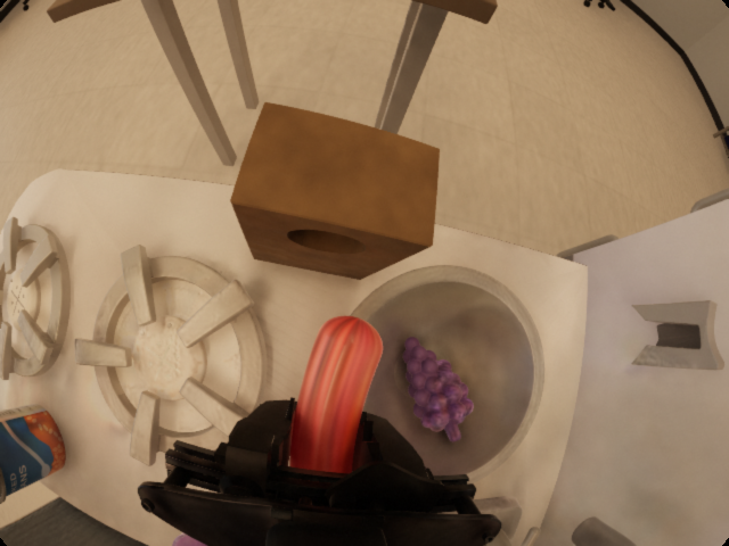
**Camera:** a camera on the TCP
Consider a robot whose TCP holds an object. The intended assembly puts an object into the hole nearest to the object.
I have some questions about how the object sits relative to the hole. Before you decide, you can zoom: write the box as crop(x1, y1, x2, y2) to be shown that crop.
crop(180, 140, 540, 500)
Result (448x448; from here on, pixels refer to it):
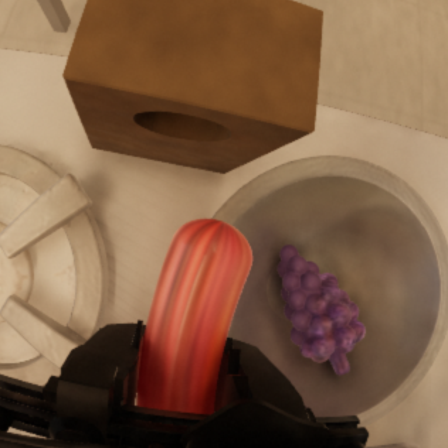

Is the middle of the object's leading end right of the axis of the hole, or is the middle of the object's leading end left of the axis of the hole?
right

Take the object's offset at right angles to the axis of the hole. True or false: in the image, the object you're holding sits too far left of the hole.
False

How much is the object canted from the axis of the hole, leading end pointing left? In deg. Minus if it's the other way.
+0.9

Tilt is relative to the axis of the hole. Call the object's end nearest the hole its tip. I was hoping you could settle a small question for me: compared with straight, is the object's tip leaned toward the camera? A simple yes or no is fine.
Yes

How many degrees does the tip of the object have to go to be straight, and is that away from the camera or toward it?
4.7°, away from the camera

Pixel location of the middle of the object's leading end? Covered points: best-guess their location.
[213, 218]

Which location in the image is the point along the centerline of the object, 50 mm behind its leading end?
[192, 367]

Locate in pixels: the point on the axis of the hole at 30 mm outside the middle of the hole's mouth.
[165, 223]

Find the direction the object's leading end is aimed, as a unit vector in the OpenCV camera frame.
[0.14, -0.99, 0.10]

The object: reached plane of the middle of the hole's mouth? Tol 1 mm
no

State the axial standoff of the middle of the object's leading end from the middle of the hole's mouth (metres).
0.026 m

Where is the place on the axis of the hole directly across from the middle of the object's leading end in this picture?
[167, 211]

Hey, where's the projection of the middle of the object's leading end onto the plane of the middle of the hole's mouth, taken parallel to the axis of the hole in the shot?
[225, 138]

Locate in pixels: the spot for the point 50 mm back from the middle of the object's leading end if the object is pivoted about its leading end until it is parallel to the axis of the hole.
[190, 371]
